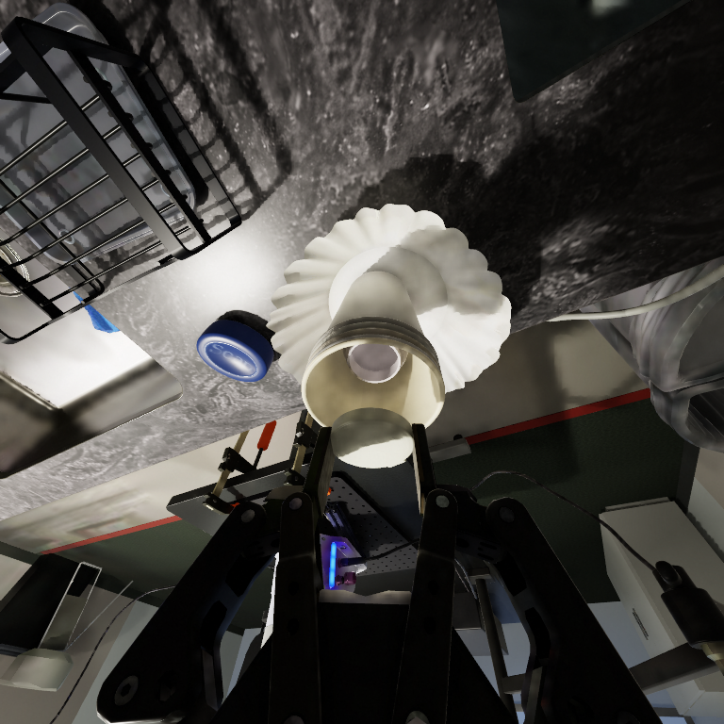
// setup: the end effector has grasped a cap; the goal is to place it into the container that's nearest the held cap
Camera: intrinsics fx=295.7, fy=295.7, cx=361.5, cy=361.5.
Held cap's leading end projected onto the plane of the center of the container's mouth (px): (372, 398)
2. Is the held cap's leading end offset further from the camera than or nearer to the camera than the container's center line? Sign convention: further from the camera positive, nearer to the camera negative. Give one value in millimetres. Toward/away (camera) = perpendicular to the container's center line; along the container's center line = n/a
-0.3
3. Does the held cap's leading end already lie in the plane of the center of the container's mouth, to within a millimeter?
No
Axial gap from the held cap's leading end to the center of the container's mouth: 26.3 mm
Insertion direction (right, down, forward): [0.05, -0.61, 0.79]
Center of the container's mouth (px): (372, 398)
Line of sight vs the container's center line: 45°
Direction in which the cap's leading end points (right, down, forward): [0.04, -0.65, 0.75]
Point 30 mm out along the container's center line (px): (370, 440)
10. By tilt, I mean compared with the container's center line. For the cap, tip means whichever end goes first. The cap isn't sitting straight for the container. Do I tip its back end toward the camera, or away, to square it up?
Toward
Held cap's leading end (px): (371, 434)
